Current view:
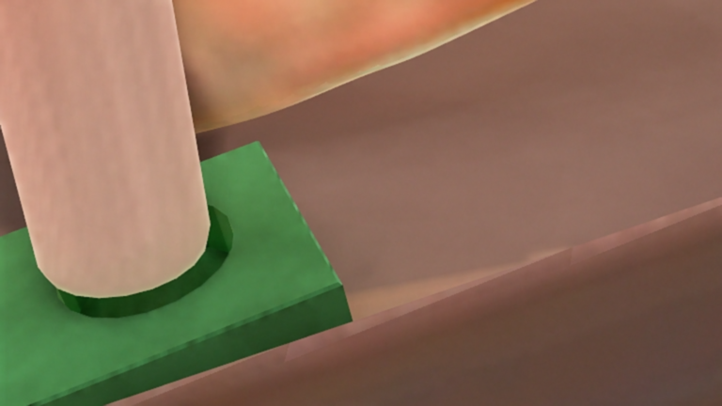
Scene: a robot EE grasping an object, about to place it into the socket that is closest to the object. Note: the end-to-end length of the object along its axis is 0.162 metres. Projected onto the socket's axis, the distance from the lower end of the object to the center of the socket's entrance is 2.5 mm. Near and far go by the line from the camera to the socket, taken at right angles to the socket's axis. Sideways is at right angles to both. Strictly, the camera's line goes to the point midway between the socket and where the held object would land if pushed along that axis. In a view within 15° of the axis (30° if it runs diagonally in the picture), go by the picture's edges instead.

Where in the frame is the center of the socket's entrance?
(144, 256)

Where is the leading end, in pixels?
(126, 252)

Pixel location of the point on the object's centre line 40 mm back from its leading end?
(87, 71)

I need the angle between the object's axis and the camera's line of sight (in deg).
59 degrees

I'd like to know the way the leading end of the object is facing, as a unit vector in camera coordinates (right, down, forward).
[0.08, 0.86, 0.51]

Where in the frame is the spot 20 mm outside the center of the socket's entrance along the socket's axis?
(113, 177)

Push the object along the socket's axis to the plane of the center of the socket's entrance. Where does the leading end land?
(130, 261)

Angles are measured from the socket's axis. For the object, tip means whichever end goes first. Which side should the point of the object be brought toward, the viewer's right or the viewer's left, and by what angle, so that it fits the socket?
The viewer's right, 9°

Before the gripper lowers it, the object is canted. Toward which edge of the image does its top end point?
Right

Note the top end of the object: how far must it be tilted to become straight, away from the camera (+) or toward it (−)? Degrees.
-3°
